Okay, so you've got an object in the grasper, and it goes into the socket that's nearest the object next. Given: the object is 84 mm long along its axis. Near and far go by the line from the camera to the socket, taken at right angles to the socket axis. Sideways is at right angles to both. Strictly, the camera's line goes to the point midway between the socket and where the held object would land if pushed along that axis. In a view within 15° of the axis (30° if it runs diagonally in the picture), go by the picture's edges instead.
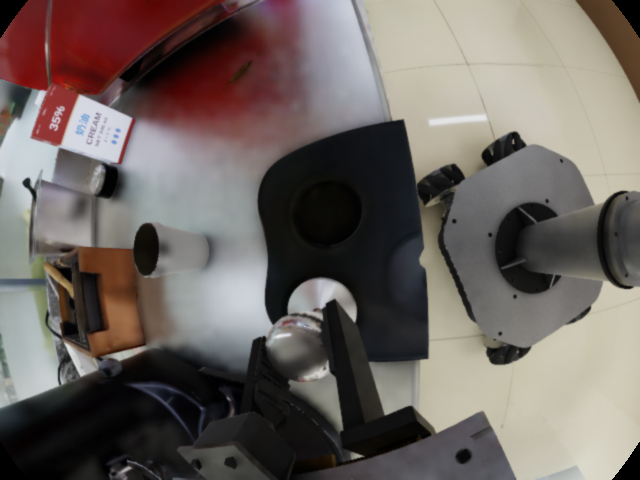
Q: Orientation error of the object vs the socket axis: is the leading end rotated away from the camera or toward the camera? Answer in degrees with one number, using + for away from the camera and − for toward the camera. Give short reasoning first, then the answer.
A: Leading end at (322, 310)
50 mm back along its center line: (310, 333)
If it were straight, that would be at (297, 325)
The difference has a component of 6.2 px toward the camera
At about 1.31 px/mm, that's 6.2 / 1.31 = 4.7 mm
Its back end leans asin(4.7 / 50) = 5° that way, so its leading end points away from the camera
So: +5

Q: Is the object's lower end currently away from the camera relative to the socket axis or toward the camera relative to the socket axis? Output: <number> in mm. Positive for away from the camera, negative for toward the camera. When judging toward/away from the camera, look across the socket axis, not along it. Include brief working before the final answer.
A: Leading end at (322, 310), socket at (315, 313)
Gap along the axis ≈ 8.2 mm
Pushed straight in, it lands at (325, 309)
Its miss has a component of 10.8 px toward the camera
Scale that way ≈ 1.04 px/mm
Offset = 10.8 / 1.04 = 10.4 mm
So: -10.4

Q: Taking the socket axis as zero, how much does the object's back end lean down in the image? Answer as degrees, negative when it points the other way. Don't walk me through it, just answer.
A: +10

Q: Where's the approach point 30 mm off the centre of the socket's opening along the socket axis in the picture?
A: (301, 320)
